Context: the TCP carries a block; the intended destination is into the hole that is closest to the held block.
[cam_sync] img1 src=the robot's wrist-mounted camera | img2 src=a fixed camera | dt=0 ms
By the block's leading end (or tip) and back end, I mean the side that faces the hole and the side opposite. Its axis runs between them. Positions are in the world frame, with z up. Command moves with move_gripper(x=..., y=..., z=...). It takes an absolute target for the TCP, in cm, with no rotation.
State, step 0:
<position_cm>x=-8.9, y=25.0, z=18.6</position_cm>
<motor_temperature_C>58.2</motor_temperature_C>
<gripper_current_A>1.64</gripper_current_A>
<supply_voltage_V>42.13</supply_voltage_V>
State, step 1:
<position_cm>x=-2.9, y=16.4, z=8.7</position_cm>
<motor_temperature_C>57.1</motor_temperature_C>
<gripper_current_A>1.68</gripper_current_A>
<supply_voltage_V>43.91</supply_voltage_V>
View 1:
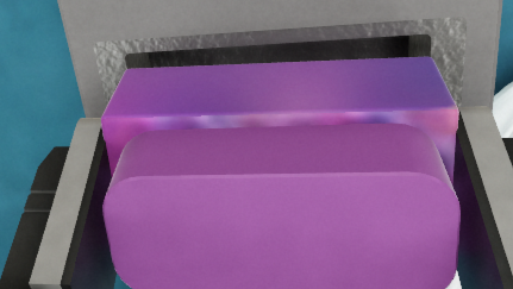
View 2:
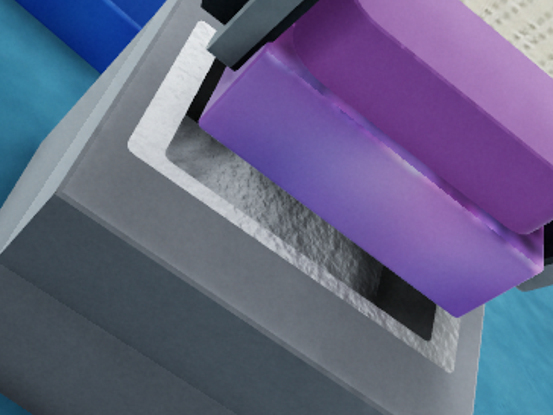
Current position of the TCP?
x=-2.9, y=16.4, z=8.7
